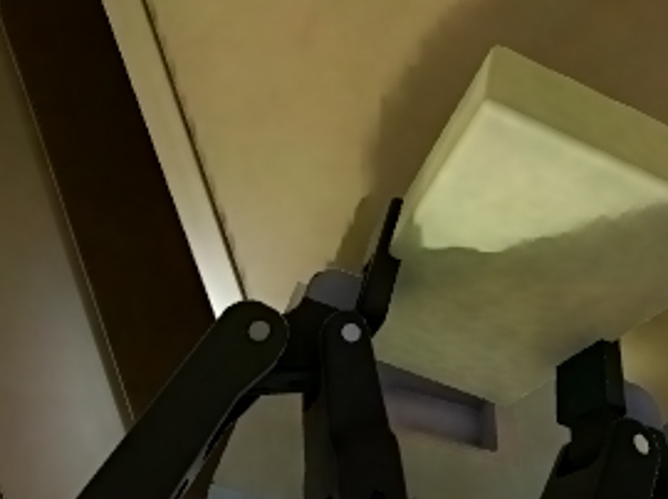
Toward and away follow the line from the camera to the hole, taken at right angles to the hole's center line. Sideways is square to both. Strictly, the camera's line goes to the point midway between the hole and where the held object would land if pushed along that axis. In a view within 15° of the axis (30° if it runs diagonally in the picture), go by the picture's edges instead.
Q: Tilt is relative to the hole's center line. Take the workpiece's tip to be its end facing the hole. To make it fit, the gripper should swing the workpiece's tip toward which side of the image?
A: Right

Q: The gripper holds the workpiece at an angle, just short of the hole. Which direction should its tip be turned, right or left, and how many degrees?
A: Right, 10.3 degrees

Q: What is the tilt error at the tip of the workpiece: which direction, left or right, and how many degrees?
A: Left, 10.3°

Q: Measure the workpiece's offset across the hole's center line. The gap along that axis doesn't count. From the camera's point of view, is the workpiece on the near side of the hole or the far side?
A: The near side.

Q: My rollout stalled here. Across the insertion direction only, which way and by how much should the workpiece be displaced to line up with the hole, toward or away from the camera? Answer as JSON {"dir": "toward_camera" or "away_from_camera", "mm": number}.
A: {"dir": "away_from_camera", "mm": 3.3}

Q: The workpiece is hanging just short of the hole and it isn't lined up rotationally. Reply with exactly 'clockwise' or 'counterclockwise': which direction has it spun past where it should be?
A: clockwise

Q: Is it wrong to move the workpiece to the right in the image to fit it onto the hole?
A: No

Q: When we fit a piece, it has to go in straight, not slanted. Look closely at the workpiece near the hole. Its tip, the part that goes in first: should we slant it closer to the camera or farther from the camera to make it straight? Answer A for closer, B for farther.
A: A
